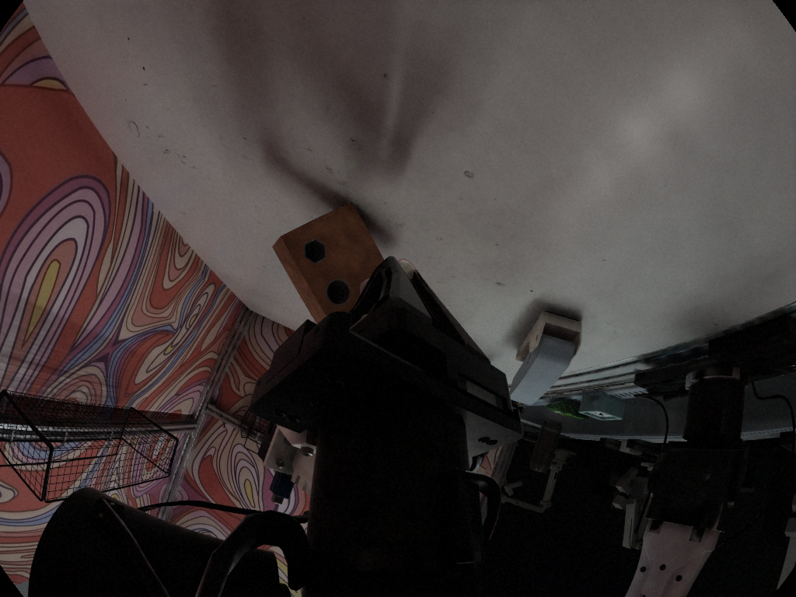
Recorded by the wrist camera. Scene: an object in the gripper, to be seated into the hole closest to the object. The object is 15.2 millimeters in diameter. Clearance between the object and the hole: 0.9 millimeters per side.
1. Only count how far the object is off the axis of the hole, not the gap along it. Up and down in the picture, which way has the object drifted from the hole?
Down

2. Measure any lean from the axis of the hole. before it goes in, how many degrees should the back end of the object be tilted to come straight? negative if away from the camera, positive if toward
+13°

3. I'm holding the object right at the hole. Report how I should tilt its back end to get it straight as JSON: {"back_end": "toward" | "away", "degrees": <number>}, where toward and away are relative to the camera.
{"back_end": "toward", "degrees": 13}

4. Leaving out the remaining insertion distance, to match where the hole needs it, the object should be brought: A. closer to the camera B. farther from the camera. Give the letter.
A

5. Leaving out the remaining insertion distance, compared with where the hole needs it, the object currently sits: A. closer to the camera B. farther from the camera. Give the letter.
B

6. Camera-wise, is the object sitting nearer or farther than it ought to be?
farther

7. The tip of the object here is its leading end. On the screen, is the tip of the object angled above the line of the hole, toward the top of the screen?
No

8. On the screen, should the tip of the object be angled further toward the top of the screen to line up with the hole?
Yes

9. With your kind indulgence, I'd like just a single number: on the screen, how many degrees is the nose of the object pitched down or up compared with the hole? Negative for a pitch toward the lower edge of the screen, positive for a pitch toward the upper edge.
-9°
